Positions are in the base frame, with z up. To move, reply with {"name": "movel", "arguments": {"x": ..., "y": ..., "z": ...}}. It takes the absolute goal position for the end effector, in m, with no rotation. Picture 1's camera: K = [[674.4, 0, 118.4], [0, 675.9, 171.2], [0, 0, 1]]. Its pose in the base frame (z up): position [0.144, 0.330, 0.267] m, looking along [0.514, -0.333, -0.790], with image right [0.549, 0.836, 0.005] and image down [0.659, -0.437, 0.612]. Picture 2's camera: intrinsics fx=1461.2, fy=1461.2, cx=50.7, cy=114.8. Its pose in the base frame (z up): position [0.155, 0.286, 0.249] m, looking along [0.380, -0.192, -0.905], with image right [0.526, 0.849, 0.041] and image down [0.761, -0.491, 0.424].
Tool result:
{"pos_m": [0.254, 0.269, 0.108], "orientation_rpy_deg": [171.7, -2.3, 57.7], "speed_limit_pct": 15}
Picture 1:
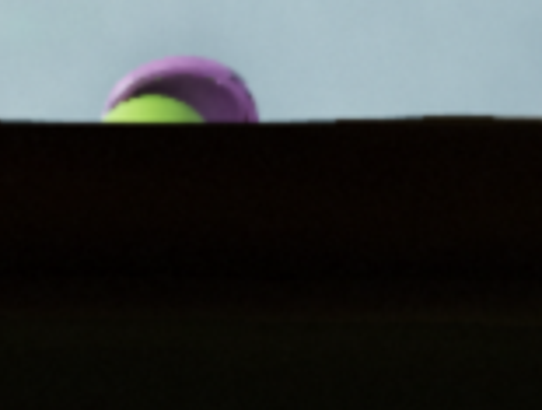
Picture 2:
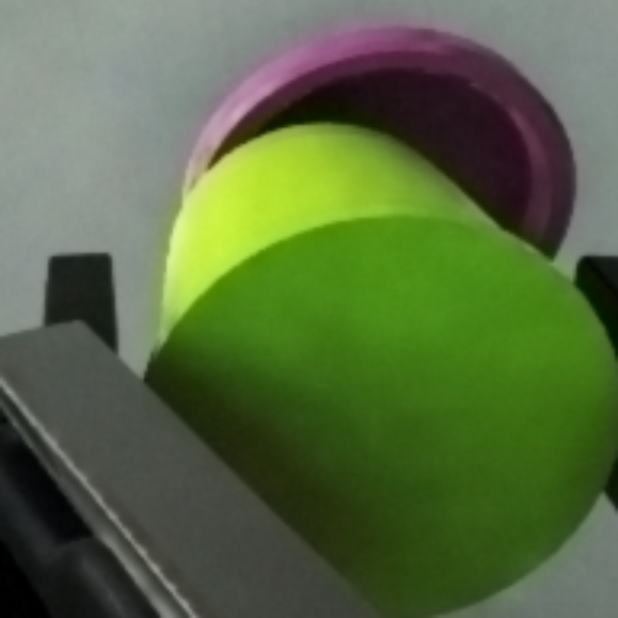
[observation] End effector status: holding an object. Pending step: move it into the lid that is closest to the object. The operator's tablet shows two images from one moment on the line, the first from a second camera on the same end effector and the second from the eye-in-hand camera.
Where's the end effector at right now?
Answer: [0.254, 0.269, 0.108]

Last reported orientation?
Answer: [171.7, -2.3, 57.7]
